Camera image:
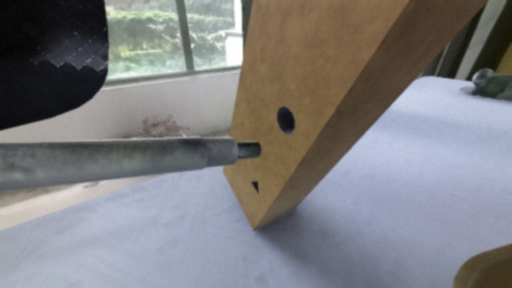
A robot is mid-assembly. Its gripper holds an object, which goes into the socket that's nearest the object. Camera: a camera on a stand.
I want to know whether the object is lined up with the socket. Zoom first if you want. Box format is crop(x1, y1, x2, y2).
crop(150, 70, 310, 230)
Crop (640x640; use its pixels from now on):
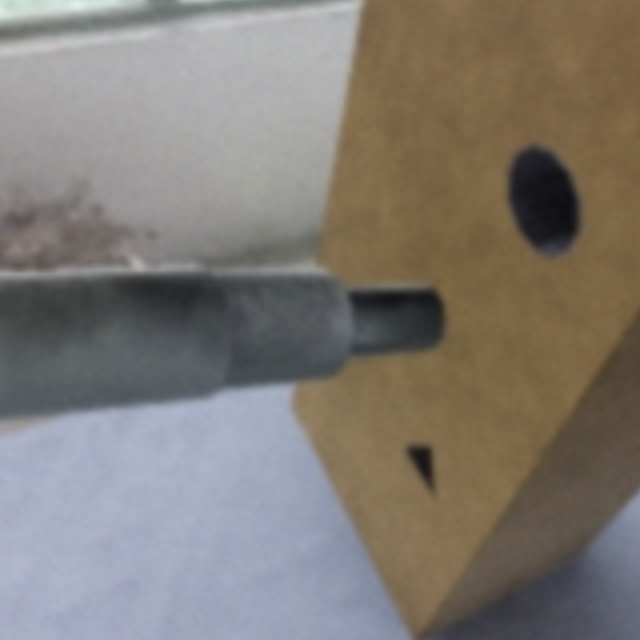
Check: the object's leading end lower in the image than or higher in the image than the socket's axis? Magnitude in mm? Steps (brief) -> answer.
Leading end at (425, 318), socket at (542, 202)
Gap along the axis ≈ 14.7 mm
Pushed straight in, it lands at (553, 273)
Its miss has a component of 71.6 px toward the bottom of the picture
Scale that way ≈ 10.44 px/mm
Offset = 71.6 / 10.44 = 6.9 mm
So: 6.9 mm lower
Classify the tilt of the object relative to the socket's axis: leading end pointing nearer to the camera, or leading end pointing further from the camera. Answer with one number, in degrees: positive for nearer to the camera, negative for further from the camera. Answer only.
-11
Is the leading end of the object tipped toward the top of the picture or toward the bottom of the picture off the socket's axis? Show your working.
Leading end at (425, 318)
20 mm back along its center line: (212, 331)
If it were straight, that would be at (210, 392)
The difference has a component of 58.6 px toward the top of the picture
At about 13.0 px/mm, that's 58.6 / 13.0 = 4.5 mm
Its rear end leans asin(4.5 / 20) = 13° that way, so its leading end points toward the bottom of the picture
So: Down
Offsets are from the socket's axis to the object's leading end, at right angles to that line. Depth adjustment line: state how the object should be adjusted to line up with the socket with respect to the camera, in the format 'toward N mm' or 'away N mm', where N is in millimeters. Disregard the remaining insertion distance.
toward 1.8 mm
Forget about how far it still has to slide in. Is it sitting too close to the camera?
No
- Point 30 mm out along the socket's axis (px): (244, 290)
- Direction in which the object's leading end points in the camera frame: [0.80, -0.03, 0.60]
